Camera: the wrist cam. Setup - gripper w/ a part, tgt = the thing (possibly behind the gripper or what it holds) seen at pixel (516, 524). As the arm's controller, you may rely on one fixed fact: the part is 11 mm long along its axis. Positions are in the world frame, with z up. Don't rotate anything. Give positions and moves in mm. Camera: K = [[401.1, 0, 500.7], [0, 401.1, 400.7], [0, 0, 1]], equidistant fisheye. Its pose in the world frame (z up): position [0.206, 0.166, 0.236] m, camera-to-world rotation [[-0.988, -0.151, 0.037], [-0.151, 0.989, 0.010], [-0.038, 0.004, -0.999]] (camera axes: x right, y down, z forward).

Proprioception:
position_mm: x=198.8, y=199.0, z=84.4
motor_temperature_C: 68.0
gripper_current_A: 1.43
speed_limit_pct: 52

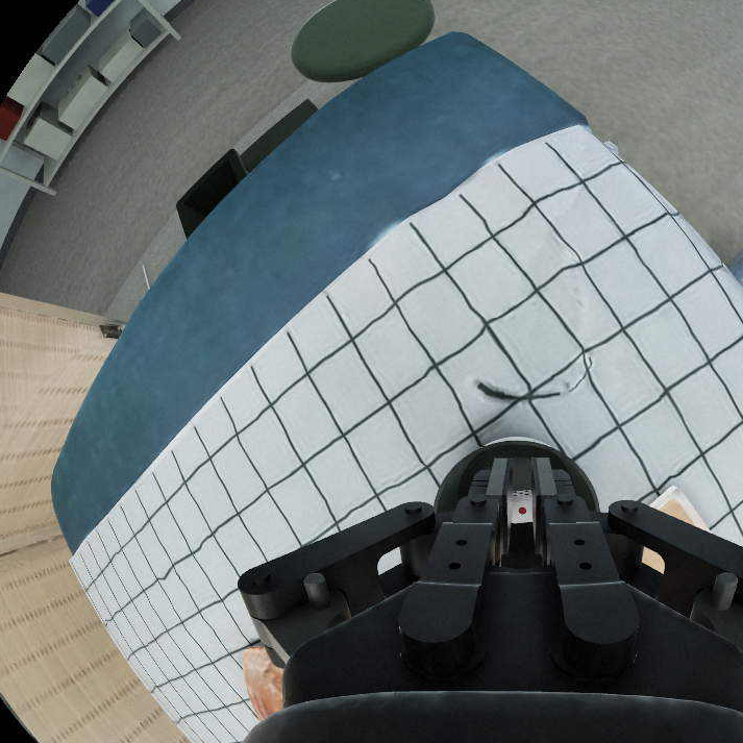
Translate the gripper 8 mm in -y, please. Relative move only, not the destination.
x=0.0, y=-8.0, z=0.0
